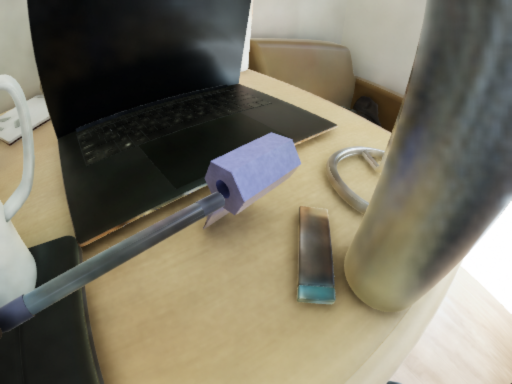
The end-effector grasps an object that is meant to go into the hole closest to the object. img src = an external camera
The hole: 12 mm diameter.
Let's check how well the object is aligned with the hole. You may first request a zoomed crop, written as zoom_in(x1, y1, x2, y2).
zoom_in(150, 150, 250, 250)
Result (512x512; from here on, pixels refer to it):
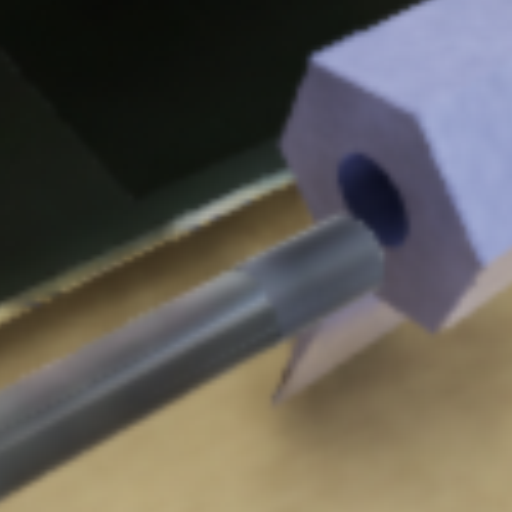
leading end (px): (362, 249)
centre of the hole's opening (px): (372, 200)
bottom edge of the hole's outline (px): (399, 246)
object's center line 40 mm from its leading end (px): (44, 421)
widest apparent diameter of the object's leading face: 85 px
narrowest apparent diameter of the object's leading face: 46 px
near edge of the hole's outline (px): (395, 185)
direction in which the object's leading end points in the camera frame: [0.65, -0.38, 0.66]
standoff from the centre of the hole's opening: 7.0 mm
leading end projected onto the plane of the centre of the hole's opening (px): (409, 220)
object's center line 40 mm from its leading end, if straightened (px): (48, 445)
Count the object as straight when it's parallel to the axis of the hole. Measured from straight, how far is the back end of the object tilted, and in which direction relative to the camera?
5°, toward the camera
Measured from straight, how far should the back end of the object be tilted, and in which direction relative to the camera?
5°, away from the camera
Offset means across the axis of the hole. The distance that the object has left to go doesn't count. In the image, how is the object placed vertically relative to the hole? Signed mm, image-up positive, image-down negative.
-4.0 mm
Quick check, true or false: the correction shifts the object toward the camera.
False
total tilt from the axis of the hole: 6 deg
